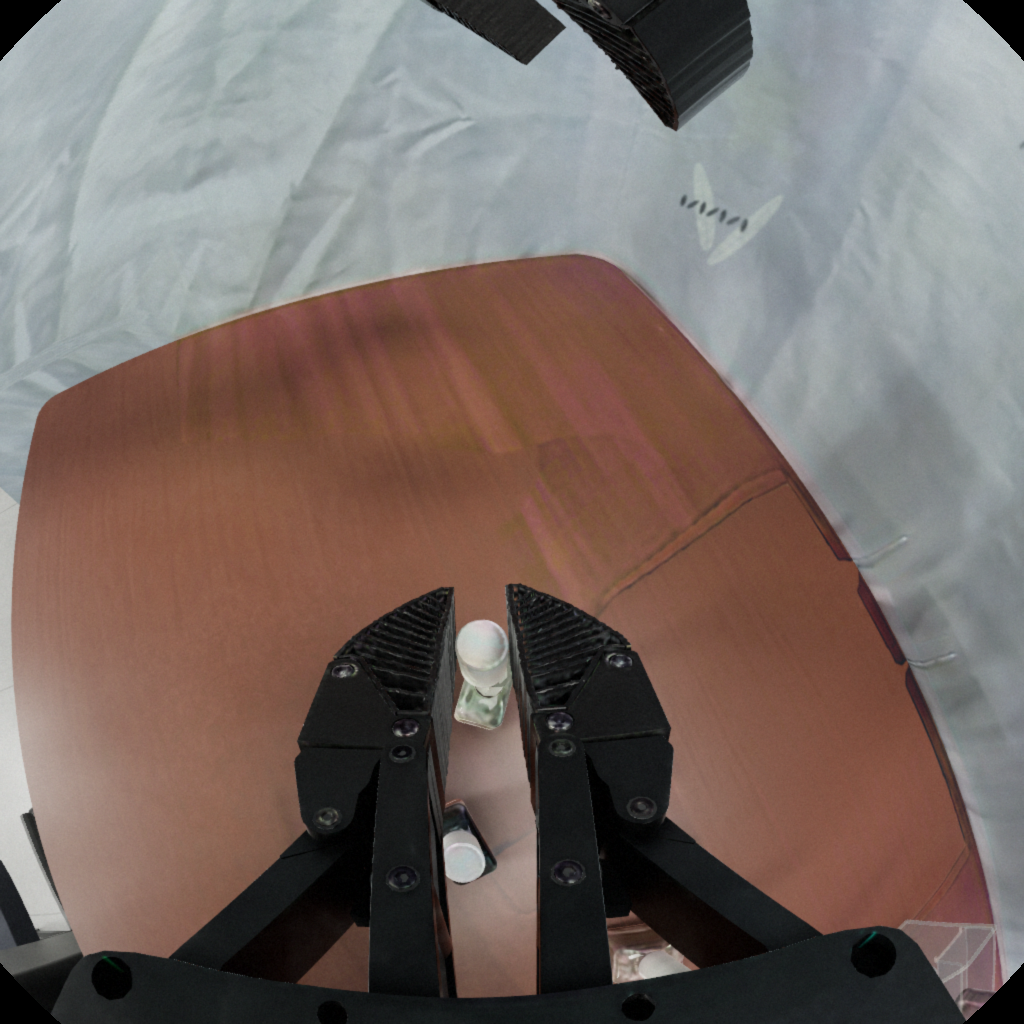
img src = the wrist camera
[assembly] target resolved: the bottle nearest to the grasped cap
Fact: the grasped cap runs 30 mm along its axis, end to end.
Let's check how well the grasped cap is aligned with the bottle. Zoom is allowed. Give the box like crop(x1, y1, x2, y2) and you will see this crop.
crop(430, 620, 530, 720)
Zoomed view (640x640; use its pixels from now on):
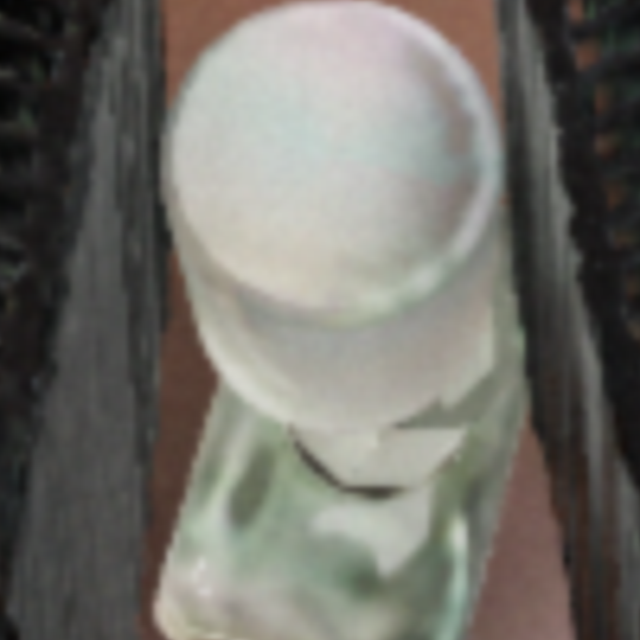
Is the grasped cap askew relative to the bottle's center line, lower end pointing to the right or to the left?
Right
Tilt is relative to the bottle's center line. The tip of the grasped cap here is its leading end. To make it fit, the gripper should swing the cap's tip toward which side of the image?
Left
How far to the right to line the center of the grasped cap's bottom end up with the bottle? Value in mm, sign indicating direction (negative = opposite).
6.0
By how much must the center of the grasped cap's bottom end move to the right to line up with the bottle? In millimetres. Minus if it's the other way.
6.0
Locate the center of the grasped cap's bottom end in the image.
(340, 290)
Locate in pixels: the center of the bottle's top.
(421, 336)
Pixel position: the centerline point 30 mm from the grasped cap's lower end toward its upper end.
(331, 154)
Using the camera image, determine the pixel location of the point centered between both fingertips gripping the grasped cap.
(327, 10)
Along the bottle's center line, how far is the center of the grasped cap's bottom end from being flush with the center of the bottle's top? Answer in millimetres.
Hard to tell when looking along the axis: roughly 11 to 30 mm. A look from the side would help.
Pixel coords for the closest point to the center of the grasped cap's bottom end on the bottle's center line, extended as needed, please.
(449, 292)
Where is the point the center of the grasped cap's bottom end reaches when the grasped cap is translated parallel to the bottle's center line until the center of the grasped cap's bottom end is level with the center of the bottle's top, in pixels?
(321, 335)
